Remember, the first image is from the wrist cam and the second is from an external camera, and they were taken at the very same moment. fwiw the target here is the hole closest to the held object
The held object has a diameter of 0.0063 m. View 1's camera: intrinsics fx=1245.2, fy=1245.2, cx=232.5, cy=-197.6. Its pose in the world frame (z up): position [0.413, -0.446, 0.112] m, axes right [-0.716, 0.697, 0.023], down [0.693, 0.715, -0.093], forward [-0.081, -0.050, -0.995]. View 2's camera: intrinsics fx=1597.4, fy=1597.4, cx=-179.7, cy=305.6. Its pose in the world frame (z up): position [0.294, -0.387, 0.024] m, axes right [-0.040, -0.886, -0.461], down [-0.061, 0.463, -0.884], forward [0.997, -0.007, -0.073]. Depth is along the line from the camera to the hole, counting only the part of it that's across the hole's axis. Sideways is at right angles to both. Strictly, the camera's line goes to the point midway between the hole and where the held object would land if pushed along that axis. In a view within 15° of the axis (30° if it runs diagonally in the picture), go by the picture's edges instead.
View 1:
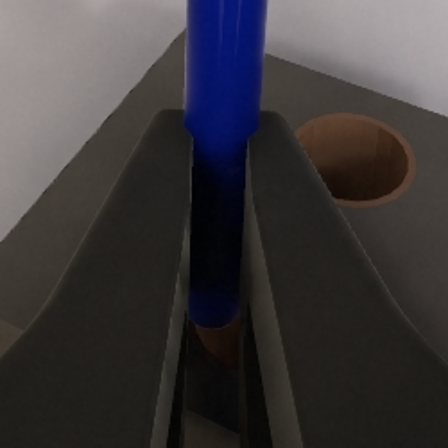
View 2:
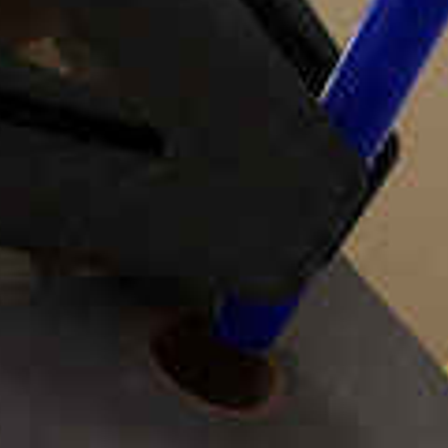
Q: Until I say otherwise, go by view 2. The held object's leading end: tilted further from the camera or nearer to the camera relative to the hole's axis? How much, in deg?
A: nearer, 1°
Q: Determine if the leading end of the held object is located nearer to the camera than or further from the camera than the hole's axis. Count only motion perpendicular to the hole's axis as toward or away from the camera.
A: further
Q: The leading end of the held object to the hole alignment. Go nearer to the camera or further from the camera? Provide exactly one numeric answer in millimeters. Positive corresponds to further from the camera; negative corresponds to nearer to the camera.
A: -4.4
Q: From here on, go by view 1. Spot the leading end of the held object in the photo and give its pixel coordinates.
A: (212, 307)
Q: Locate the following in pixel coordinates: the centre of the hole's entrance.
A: (260, 315)
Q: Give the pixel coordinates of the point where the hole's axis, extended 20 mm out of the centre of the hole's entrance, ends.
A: (272, 153)
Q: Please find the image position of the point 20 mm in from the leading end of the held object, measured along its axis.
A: (219, 156)
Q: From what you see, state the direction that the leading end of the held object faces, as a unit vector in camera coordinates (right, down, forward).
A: [-0.04, 0.85, 0.53]
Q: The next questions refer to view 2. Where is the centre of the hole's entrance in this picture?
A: (212, 360)
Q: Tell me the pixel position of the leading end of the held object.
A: (239, 337)
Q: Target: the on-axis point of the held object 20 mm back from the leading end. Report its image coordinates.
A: (332, 157)
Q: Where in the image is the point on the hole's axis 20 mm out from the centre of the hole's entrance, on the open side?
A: (320, 188)
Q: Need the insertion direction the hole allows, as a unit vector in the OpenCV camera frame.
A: [-0.28, 0.72, 0.63]
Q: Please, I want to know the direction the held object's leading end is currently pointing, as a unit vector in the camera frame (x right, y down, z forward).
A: [-0.23, 0.76, 0.61]
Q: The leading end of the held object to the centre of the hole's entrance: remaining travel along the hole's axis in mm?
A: 0.6 mm
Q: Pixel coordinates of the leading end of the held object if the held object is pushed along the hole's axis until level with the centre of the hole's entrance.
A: (235, 341)
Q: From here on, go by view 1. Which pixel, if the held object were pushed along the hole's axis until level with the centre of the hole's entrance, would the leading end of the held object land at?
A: (211, 312)
